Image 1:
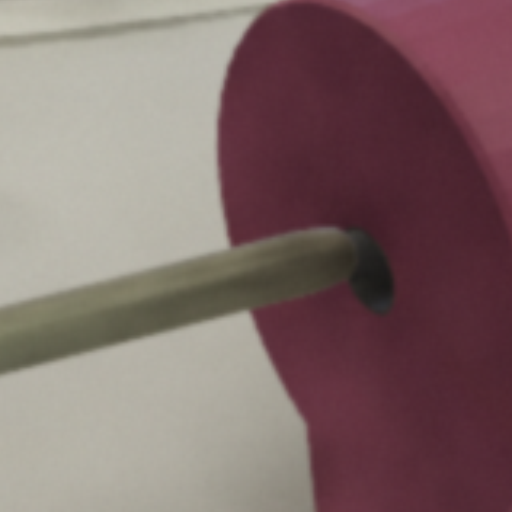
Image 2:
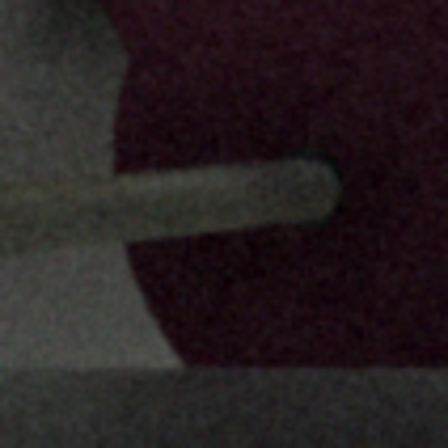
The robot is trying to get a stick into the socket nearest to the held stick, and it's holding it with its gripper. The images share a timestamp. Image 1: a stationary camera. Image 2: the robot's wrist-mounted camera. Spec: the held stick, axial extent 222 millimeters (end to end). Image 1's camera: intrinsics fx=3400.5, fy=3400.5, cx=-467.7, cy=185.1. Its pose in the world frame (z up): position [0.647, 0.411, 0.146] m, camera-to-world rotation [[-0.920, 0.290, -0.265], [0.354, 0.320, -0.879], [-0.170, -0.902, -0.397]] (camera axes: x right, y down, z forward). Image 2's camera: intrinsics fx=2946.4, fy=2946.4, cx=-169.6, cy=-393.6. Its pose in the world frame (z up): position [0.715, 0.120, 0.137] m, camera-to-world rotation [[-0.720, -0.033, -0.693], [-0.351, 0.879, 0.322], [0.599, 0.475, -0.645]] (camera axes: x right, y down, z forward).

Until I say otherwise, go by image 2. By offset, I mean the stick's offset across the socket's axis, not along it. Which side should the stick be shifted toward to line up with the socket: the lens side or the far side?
the far side

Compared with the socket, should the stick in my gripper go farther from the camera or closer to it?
It should go farther from the camera.

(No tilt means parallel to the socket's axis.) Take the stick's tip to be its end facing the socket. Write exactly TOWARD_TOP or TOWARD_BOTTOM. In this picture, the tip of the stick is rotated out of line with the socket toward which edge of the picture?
TOWARD_BOTTOM

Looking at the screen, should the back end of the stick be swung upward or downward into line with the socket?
downward

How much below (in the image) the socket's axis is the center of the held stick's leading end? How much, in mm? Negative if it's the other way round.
0.3

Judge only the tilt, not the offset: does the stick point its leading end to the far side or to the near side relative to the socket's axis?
Far side
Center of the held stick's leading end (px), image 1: x=348, y=251
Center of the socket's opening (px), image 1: x=367, y=271
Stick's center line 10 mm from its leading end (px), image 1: x=221, y=283
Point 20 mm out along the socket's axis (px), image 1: x=124, y=355
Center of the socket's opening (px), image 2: x=310, y=186
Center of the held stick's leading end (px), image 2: x=323, y=187
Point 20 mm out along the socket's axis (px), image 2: x=143, y=214
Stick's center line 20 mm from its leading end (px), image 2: x=172, y=202
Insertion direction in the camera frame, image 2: [0.72, 0.03, 0.69]
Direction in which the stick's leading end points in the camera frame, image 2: [0.67, 0.09, 0.74]
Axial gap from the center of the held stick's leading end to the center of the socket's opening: 0.8 mm
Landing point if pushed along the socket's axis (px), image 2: x=329, y=186
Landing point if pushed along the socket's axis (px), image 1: x=357, y=247

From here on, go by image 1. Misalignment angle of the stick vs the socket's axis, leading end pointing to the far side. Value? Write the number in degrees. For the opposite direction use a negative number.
-3

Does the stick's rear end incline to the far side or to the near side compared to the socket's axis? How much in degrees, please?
Far side, 3°
